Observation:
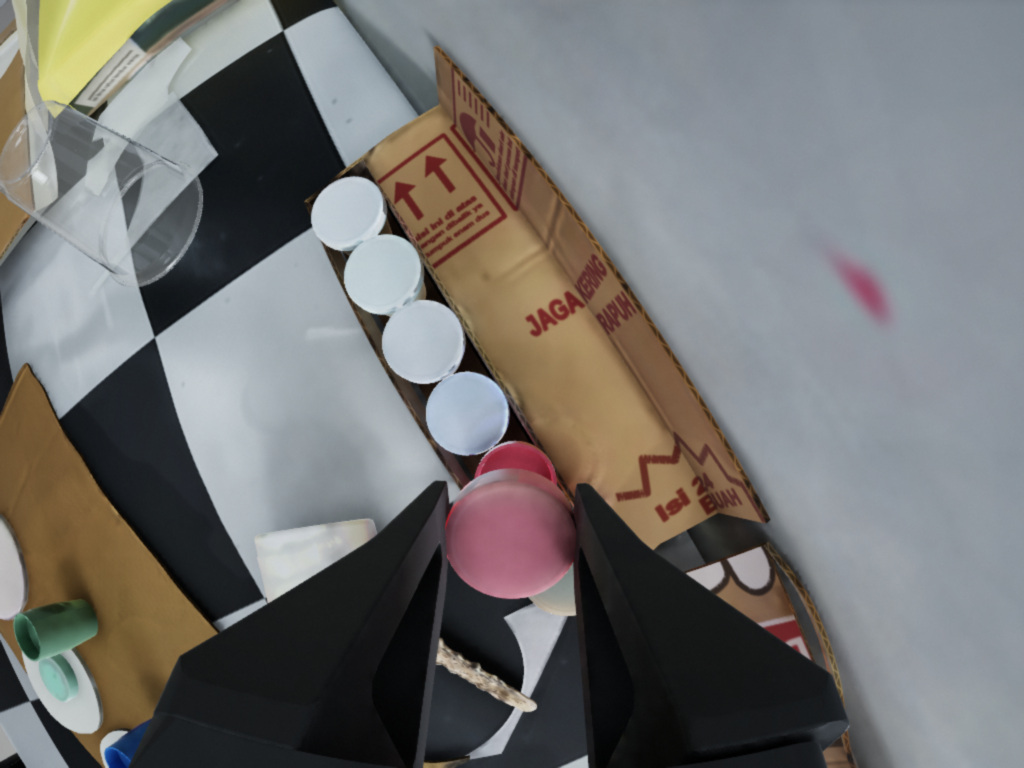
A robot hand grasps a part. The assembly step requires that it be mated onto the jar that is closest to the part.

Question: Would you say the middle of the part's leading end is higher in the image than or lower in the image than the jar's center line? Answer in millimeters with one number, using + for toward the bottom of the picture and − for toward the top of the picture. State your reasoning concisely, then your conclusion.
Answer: Leading end at (511, 527), jar at (515, 484)
Gap along the axis ≈ 31.1 mm
Pushed straight on, it lands at (512, 509)
Its miss has a component of 24.4 px toward the bottom of the picture
Scale that way ≈ 3.29 px/mm
Offset = 24.4 / 3.29 = 7.4 mm
Answer: 7.4
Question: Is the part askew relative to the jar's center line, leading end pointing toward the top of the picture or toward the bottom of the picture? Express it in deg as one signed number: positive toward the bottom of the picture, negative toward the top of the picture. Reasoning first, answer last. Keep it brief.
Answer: Leading end at (511, 527)
10 mm back along its center line: (510, 545)
If it were straight, that would be at (511, 535)
The difference has a component of 10.8 px toward the bottom of the picture
At about 4.36 px/mm, that's 10.8 / 4.36 = 2.5 mm
Its rear end leans asin(2.5 / 10) = 14° that way, so its leading end points toward the top of the picture
Answer: -14
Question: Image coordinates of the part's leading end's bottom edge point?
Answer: (511, 581)
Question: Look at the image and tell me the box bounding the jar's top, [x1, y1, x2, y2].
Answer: [473, 443, 556, 525]
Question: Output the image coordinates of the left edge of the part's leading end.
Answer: (448, 526)
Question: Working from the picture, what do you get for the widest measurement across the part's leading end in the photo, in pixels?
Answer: 126 px
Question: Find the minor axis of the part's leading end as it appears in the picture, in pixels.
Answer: 113 px
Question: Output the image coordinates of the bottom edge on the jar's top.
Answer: (515, 525)
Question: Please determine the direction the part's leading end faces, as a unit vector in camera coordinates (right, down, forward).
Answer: [0.02, -0.15, 0.99]
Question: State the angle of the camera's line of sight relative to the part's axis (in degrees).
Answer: 25 degrees
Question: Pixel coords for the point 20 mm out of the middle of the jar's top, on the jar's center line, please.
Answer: (515, 492)
